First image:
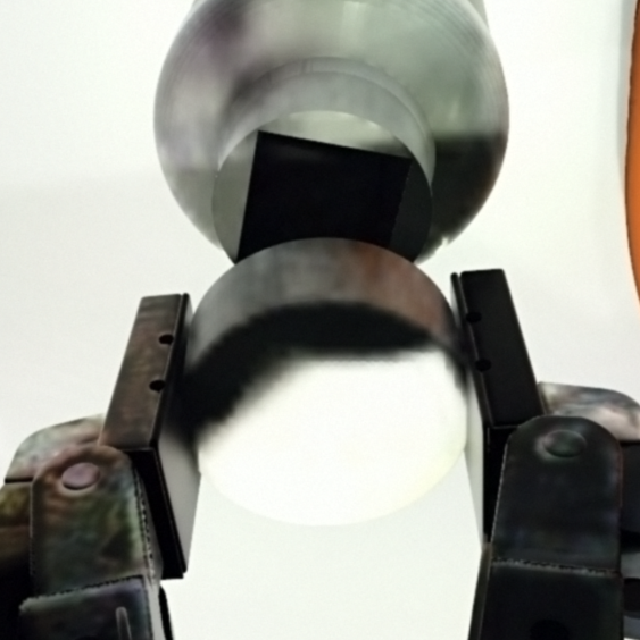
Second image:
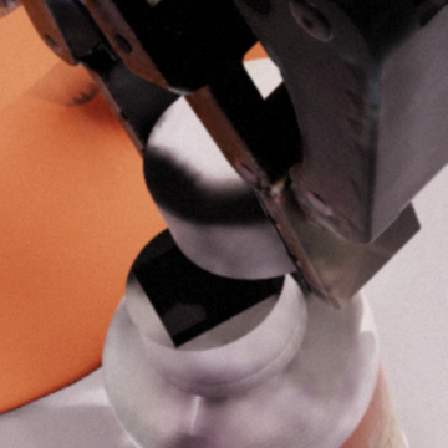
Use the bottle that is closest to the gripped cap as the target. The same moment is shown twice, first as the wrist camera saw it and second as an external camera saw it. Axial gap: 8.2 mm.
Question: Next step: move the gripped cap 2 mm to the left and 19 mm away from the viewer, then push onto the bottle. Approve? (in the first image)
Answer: Not yet. That move goes the wrong way. Swing the gripped cap's rear end 3.9° to the left, pivoting on its leading end. Move the gripped cap 2 mm to the left and 19 mm toward the viewer. Then guide it straight on.
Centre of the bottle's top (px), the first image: x=320, y=213
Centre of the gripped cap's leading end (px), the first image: x=322, y=355
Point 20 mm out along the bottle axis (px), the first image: x=313, y=294
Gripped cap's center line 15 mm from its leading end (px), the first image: x=324, y=422
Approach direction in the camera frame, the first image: [0.10, -0.62, 0.78]
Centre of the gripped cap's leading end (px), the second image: x=270, y=192
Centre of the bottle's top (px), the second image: x=203, y=279
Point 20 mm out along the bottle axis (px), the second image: x=175, y=217
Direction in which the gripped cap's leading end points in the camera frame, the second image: [0.39, 0.58, 0.71]
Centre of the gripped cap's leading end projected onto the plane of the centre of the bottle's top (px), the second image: x=279, y=218
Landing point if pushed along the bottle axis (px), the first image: x=324, y=322
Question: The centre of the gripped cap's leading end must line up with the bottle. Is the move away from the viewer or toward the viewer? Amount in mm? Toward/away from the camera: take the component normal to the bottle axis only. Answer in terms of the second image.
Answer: Toward, 7 mm
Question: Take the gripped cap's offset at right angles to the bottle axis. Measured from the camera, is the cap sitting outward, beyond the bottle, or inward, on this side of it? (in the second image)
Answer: Outward
